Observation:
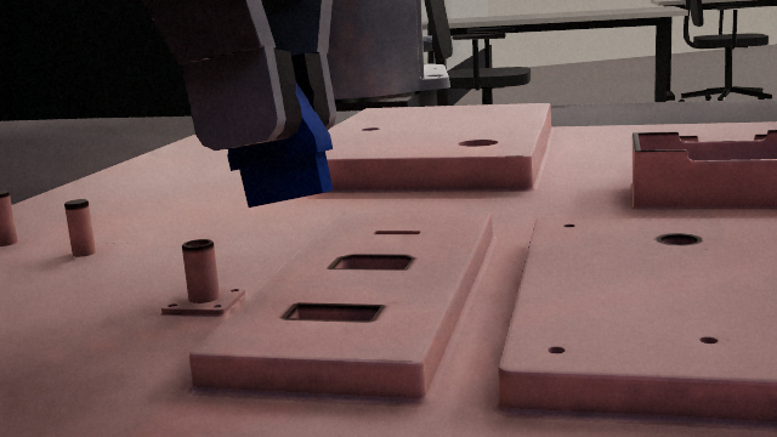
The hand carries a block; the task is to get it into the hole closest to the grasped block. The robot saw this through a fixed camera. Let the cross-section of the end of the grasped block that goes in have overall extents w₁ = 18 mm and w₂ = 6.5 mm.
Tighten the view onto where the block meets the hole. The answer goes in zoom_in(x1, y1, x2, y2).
zoom_in(160, 60, 490, 390)
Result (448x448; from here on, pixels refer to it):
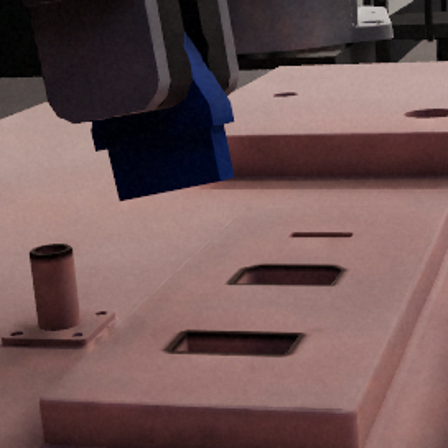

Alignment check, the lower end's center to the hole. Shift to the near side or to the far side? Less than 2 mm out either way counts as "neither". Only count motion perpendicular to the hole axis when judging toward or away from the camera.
neither

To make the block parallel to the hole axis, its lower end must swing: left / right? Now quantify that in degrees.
7.3° left

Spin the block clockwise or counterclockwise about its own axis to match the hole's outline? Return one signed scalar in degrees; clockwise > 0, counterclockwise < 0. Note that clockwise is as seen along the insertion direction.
-1.6

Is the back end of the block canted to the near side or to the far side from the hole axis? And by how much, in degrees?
10.4° to the far side

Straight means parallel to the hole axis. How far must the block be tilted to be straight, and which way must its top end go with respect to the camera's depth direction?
10.4 degrees, top end toward the camera

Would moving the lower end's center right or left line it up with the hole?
Right

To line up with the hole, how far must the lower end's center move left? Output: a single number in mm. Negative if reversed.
-7
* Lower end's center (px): (177, 189)
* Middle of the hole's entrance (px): (234, 342)
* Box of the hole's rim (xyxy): [169, 332, 298, 353]
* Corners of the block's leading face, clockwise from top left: (119, 201), (135, 196), (234, 177), (221, 181)
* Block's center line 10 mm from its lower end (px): (163, 128)
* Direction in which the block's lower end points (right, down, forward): [0.21, 0.97, 0.09]
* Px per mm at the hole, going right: 6.0

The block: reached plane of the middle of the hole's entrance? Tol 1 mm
No
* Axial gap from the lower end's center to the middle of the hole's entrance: 27 mm
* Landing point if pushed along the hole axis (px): (191, 349)
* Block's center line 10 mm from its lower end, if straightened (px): (171, 128)
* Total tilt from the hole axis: 12.7°
